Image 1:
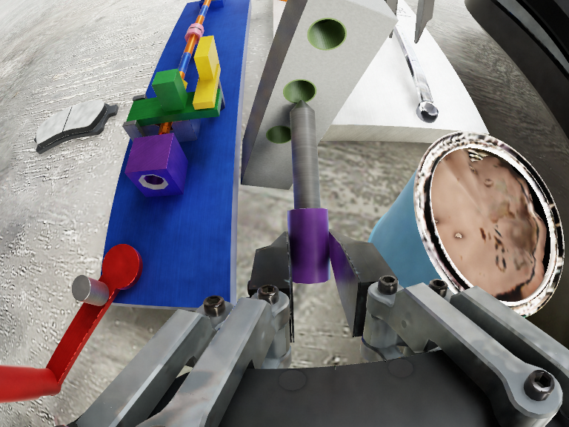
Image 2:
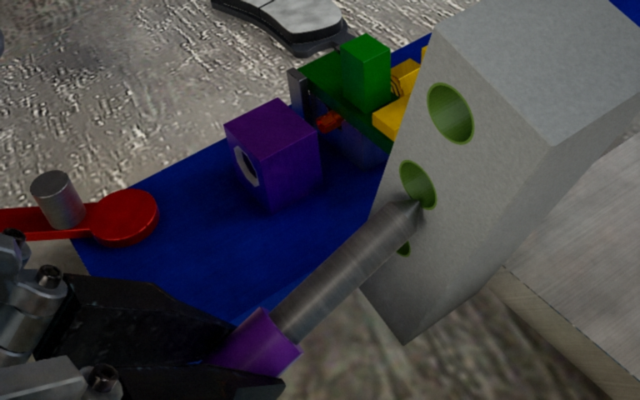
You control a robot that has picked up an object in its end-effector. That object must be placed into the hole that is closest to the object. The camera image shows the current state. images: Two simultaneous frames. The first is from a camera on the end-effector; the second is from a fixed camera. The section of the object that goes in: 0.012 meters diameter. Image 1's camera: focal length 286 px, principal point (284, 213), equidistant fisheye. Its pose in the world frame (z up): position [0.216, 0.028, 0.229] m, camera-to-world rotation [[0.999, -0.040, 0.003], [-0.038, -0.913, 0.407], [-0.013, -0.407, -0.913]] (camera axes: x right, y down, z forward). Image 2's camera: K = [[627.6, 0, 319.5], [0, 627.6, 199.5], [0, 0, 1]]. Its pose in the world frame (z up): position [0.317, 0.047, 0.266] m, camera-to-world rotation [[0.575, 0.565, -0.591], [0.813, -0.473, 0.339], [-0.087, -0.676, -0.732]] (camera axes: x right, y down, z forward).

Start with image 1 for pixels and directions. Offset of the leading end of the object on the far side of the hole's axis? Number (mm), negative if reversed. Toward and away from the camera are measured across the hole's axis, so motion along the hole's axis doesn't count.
5.7
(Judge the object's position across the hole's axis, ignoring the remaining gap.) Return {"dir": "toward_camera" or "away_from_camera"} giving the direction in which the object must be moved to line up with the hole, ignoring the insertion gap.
{"dir": "toward_camera"}
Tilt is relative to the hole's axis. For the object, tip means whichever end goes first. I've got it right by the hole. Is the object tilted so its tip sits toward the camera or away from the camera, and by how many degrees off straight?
Tip toward the camera, 21°
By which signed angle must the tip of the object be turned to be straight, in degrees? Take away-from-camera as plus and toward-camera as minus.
+21°
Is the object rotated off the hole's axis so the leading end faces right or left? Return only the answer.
right
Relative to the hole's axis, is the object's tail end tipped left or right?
left
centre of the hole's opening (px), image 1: (299, 91)
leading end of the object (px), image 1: (301, 100)
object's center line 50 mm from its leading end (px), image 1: (307, 202)
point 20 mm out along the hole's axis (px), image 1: (303, 122)
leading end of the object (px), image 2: (418, 201)
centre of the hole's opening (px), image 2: (417, 185)
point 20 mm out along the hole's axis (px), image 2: (361, 219)
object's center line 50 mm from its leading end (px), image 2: (290, 321)
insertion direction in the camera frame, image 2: [0.81, -0.47, 0.34]
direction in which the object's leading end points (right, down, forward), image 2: [0.73, -0.68, 0.06]
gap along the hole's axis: 0.4 mm
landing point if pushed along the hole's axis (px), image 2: (419, 200)
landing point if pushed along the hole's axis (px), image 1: (301, 100)
